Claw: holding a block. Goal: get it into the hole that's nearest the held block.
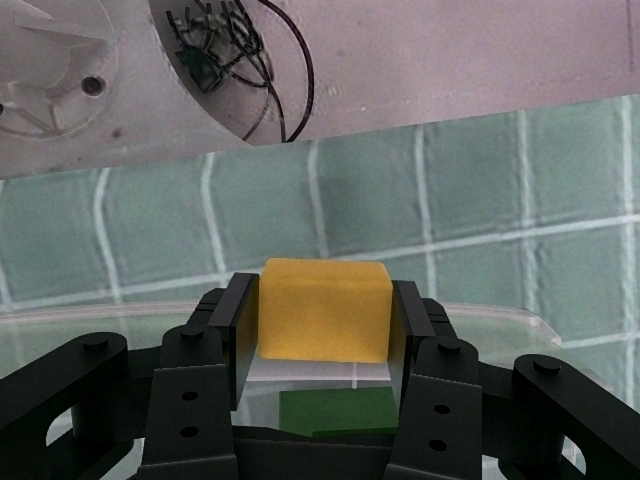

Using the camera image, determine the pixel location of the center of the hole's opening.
(373, 448)

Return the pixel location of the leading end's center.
(322, 347)

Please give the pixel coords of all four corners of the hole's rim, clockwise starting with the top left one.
(311, 431), (423, 425), (444, 468), (315, 475)

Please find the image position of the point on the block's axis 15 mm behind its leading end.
(324, 298)

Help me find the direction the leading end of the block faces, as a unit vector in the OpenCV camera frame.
[-0.04, 0.98, 0.20]

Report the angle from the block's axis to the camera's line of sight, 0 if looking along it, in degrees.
67

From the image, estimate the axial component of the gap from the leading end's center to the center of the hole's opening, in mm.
33

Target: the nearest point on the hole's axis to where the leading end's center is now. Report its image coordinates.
(374, 347)

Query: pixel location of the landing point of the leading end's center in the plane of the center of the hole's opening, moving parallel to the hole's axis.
(323, 447)

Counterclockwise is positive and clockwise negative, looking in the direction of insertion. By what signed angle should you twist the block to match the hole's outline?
+4°

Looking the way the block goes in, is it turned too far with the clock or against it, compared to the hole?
With it

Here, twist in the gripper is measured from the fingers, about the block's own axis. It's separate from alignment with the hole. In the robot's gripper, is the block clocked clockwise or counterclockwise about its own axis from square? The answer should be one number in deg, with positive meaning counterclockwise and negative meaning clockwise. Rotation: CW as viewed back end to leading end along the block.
1

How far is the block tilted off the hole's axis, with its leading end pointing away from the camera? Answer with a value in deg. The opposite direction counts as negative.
1

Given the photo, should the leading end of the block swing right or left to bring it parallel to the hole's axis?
right

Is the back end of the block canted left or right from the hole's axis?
right
